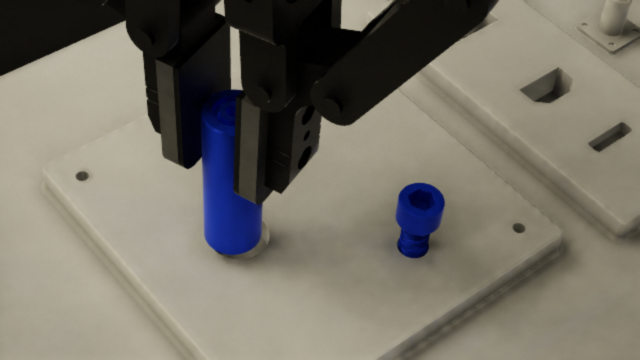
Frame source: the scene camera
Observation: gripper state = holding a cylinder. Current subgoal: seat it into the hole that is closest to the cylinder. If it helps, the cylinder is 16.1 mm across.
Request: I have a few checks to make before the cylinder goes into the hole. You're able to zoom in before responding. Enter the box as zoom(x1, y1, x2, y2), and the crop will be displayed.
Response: zoom(110, 100, 330, 320)
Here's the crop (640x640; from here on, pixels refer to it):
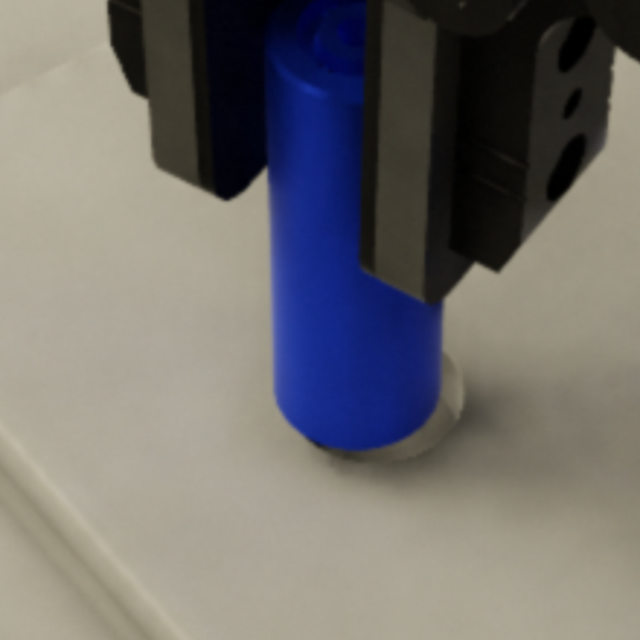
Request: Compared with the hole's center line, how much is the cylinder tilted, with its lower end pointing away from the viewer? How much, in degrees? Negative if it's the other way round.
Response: 1
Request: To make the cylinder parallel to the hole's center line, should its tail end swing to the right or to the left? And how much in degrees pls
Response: Right, 1°
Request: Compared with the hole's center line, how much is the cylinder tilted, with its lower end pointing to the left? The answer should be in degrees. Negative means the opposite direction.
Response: -1
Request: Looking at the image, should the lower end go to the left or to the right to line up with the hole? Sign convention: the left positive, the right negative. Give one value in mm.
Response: -1.6
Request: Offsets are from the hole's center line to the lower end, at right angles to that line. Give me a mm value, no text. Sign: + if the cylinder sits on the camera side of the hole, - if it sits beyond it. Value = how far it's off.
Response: 2.5
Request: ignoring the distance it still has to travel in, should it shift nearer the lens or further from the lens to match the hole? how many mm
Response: further from the lens, 2.5 mm
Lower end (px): (357, 386)
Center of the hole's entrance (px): (374, 391)
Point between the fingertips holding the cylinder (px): (355, 121)
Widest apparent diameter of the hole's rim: 177 px
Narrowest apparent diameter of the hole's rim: 136 px
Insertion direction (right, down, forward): [-0.07, 0.67, 0.74]
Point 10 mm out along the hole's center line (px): (376, 325)
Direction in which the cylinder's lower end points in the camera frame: [-0.05, 0.65, 0.76]
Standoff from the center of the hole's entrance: 3.7 mm
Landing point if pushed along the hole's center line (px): (356, 411)
